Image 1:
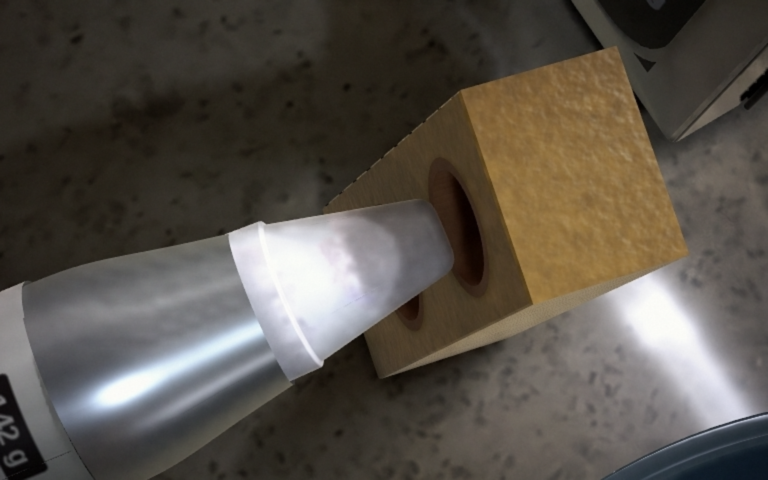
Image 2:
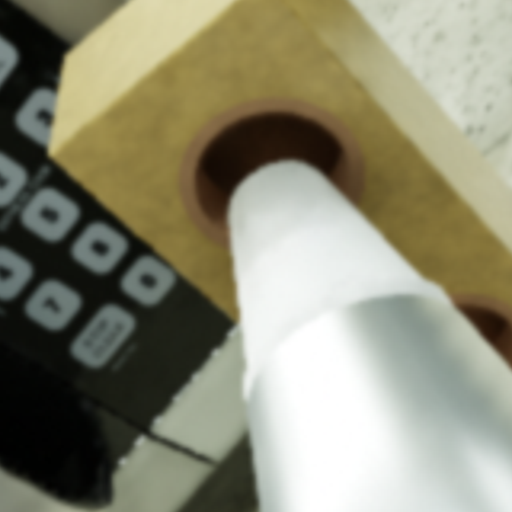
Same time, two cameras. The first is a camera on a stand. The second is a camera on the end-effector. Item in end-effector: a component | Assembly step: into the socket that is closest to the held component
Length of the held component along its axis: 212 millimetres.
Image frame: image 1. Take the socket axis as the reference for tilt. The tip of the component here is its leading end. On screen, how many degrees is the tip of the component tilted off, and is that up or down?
5°, up
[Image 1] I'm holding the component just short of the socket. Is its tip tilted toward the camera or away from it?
Toward the camera.
